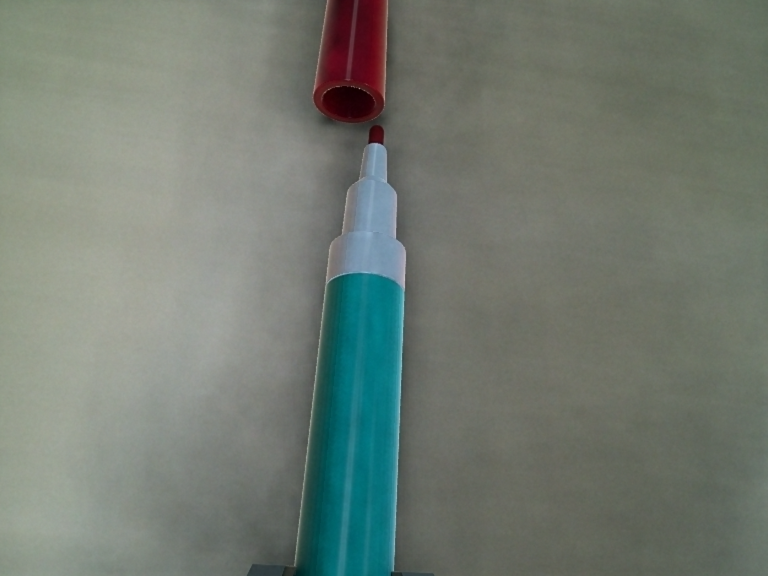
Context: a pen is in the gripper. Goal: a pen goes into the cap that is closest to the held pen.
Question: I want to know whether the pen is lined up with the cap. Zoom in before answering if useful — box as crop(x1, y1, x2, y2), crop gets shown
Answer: crop(300, 30, 510, 240)
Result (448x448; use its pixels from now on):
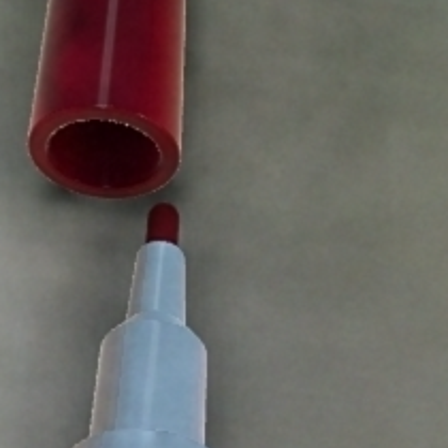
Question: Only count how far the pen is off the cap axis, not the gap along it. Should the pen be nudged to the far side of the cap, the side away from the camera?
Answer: No
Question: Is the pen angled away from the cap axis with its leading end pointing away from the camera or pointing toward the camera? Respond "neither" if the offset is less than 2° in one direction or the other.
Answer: away
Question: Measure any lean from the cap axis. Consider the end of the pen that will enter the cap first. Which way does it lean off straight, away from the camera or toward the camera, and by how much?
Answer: Away from the camera, 11.1°
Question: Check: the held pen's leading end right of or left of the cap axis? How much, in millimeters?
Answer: right, 7 mm
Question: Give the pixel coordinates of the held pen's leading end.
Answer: [164, 207]
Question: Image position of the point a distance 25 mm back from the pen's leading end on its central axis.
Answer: [150, 393]
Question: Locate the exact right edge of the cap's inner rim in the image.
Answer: [160, 162]
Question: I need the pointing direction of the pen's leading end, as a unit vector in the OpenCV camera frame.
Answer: [0.05, -0.89, 0.46]
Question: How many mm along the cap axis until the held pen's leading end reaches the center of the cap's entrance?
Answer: 4 mm
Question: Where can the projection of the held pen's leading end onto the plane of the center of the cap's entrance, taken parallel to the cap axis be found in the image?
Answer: [166, 177]
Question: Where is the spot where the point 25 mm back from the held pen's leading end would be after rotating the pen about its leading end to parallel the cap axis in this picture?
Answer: [149, 416]
